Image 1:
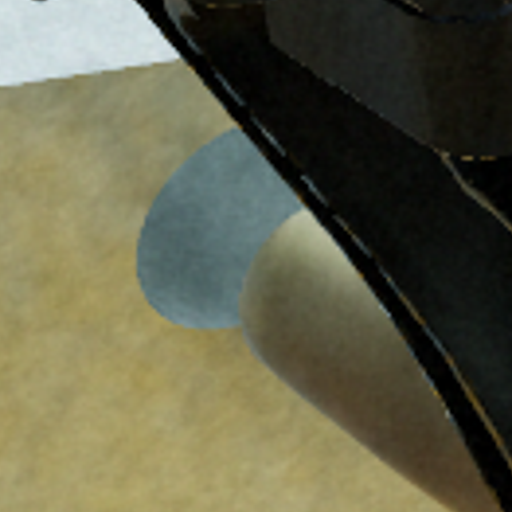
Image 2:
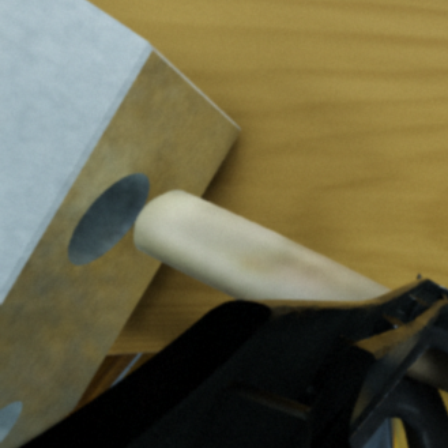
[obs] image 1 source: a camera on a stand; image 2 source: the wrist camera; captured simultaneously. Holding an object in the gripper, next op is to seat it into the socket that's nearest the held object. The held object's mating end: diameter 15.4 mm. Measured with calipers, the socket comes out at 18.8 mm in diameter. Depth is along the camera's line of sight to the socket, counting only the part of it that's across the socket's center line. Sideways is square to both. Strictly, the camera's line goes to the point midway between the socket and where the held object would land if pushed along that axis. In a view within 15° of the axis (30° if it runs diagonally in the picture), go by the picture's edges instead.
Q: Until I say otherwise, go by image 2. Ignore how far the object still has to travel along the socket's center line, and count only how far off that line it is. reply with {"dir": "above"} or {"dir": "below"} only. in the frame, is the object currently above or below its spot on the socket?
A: {"dir": "above"}

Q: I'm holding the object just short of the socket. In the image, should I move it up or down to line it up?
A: down

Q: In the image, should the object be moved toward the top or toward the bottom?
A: Bottom

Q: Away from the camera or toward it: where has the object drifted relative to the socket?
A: Away from it

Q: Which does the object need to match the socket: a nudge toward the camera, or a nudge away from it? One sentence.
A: It needs a nudge toward the camera.

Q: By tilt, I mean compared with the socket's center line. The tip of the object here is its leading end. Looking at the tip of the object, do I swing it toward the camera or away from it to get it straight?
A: Toward
